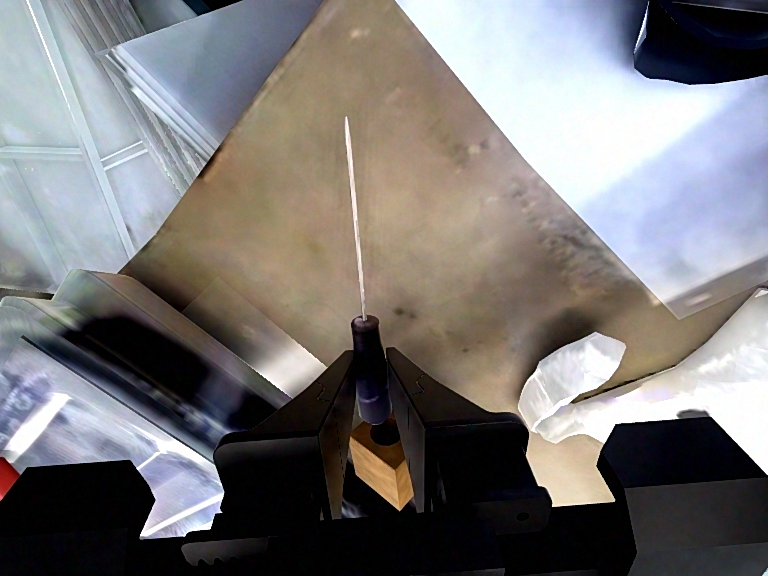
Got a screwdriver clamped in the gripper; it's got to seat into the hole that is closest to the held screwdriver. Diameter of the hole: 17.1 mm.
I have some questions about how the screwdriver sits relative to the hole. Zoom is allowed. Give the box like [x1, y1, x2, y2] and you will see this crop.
[290, 280, 510, 500]
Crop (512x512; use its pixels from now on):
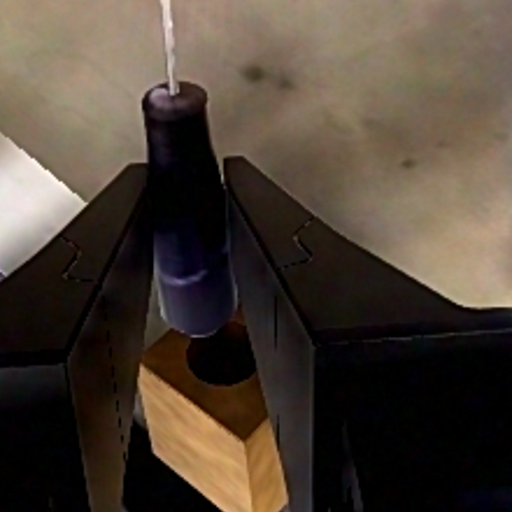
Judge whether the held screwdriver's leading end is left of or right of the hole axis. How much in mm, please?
left, 4 mm
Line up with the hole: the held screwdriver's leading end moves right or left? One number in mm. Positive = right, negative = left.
+4
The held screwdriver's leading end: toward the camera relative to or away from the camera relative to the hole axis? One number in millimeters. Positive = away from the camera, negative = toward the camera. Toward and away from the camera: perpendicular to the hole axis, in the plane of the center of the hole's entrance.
-5
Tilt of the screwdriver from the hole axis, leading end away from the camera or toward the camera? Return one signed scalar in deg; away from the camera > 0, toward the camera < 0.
-2
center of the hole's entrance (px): (224, 352)
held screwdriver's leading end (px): (200, 319)
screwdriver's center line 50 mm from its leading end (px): (178, 126)
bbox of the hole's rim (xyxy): [186, 321, 263, 385]
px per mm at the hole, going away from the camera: 3.8
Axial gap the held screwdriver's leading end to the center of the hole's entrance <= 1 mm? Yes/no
no
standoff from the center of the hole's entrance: 18 mm
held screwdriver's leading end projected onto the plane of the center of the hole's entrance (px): (208, 373)
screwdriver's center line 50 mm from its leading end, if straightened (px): (174, 132)
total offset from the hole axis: 6 mm
